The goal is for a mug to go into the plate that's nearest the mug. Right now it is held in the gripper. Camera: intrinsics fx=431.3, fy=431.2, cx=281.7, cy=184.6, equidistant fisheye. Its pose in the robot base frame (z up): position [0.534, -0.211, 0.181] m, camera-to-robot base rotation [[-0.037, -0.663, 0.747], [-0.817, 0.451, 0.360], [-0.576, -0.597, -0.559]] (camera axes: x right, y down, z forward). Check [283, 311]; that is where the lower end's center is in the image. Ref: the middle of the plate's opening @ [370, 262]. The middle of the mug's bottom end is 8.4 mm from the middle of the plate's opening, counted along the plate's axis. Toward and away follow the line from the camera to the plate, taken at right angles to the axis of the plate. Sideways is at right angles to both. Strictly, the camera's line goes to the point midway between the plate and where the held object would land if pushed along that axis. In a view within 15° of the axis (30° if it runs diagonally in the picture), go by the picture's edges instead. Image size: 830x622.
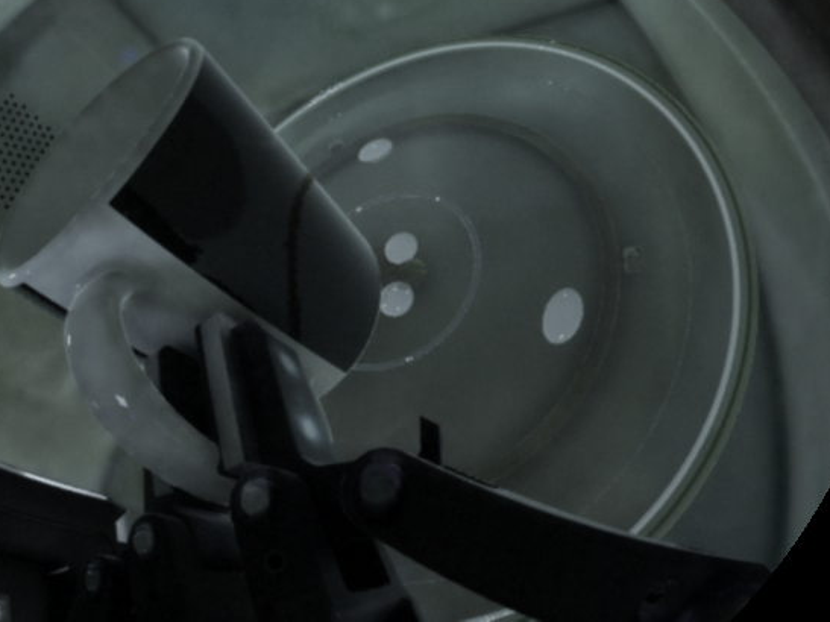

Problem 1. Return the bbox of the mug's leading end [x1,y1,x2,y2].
[204, 223, 383, 414]

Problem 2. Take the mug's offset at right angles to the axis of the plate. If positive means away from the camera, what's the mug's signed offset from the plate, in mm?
+9 mm

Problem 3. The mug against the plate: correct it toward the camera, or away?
toward the camera

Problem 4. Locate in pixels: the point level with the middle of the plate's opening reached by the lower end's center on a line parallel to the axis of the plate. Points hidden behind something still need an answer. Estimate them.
[296, 320]

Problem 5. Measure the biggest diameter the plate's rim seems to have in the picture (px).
623

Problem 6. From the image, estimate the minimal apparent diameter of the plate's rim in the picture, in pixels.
517

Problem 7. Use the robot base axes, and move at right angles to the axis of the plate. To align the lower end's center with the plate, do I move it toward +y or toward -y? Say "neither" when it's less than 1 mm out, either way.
-y

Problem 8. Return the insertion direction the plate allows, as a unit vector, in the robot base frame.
[0.00, 0.00, -1.00]

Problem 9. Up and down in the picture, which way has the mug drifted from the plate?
Down

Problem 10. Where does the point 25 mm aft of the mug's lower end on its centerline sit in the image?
[242, 280]

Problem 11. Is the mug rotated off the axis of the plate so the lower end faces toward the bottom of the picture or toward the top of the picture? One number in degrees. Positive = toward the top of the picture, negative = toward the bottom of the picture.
-1

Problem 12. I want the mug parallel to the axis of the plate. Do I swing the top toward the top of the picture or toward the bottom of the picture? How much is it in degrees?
1° down

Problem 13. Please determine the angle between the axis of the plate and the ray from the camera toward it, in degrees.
41

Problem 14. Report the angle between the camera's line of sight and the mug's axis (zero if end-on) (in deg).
44

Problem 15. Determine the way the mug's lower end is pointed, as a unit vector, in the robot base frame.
[0.01, 0.02, -1.00]

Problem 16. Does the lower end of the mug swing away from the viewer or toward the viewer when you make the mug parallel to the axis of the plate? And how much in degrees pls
1° toward
